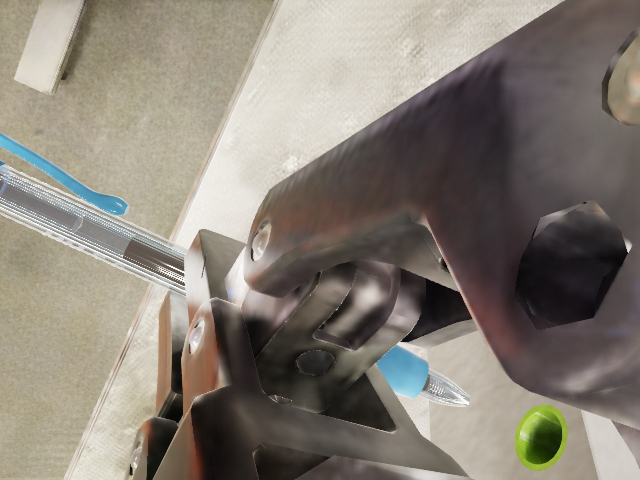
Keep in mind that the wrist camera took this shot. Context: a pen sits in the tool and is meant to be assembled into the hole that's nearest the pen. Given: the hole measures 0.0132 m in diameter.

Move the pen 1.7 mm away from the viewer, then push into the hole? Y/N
No. That move goes the wrong way. Tilt the pen's rear end 8.6° toward the viewer, pivoting on its leading end. Move the pen 1.7 mm toward the viewer. Then push it straight in.
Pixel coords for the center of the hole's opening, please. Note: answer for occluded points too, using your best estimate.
(539, 436)
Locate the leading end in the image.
(466, 401)
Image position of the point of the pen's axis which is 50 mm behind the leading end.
(275, 313)
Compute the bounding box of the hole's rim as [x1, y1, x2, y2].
[519, 410, 562, 464]
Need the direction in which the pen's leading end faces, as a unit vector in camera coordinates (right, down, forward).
[0.89, 0.43, 0.15]
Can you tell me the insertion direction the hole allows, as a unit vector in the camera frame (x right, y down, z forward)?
[0.84, 0.46, 0.29]
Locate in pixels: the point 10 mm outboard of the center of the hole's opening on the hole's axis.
(509, 422)
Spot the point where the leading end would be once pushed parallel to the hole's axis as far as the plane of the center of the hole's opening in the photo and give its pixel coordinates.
(534, 434)
